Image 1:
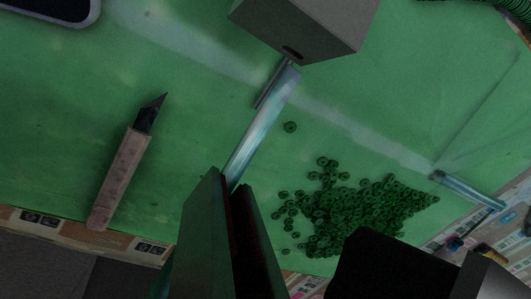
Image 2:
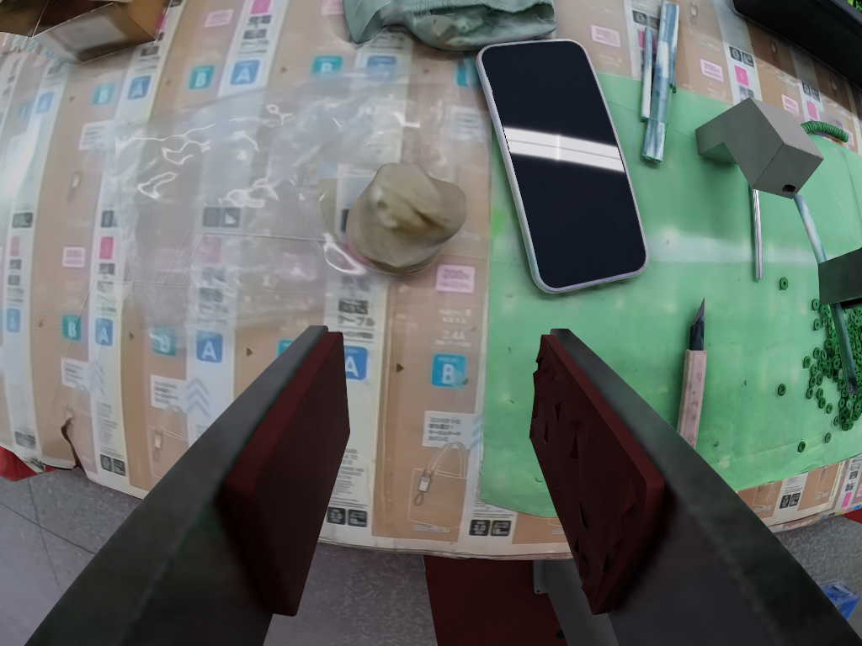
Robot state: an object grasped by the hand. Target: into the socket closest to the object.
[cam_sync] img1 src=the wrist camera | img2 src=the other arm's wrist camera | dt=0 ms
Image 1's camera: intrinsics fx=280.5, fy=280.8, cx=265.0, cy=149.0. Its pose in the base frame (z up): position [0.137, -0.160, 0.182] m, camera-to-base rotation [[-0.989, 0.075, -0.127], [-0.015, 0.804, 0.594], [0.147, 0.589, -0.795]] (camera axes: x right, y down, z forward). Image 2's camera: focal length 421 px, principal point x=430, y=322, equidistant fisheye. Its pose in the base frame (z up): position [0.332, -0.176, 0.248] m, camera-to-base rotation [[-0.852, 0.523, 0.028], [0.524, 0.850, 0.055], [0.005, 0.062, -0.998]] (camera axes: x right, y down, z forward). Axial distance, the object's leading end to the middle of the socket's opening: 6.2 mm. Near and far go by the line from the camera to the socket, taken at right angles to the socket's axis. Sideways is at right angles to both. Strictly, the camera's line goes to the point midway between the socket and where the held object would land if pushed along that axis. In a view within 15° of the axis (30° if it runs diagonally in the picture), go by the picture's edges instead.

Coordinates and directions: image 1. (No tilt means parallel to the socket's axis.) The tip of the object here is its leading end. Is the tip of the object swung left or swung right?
It's swung right.
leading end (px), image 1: x=294, y=69
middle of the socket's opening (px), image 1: x=292, y=52
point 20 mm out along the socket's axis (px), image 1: x=274, y=94
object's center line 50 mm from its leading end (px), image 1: x=235, y=167
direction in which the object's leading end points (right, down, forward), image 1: [0.52, -0.85, 0.04]
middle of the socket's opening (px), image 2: x=788, y=188
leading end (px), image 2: x=797, y=196
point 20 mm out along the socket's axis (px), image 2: x=802, y=213
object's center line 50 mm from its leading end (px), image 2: x=823, y=264
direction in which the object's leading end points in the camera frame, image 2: [0.14, -0.90, 0.41]
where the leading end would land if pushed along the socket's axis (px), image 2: x=793, y=188
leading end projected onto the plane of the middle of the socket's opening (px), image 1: x=300, y=56
